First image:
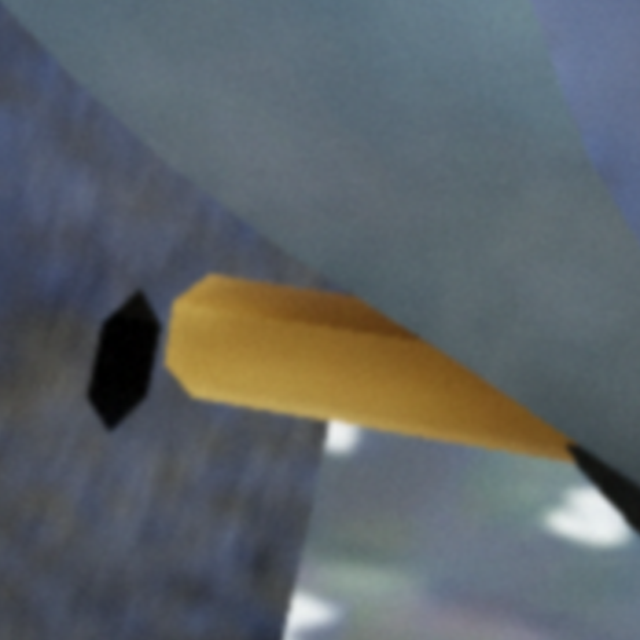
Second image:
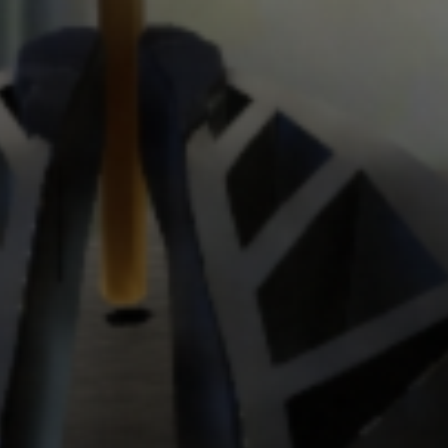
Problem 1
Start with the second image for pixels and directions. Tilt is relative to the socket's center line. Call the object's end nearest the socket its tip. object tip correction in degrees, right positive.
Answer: 5
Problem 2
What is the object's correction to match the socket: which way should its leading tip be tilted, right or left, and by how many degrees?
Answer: Right, 5 degrees
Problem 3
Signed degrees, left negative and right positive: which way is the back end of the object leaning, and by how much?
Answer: +5°
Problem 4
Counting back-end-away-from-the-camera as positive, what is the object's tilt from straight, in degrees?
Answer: -11 degrees
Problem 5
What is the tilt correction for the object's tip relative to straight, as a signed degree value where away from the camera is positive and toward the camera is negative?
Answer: -11°
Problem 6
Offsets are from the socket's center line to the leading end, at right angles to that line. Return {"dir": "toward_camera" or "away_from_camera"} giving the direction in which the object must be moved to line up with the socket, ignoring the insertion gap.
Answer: {"dir": "away_from_camera"}
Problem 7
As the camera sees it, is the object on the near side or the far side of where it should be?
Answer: the near side
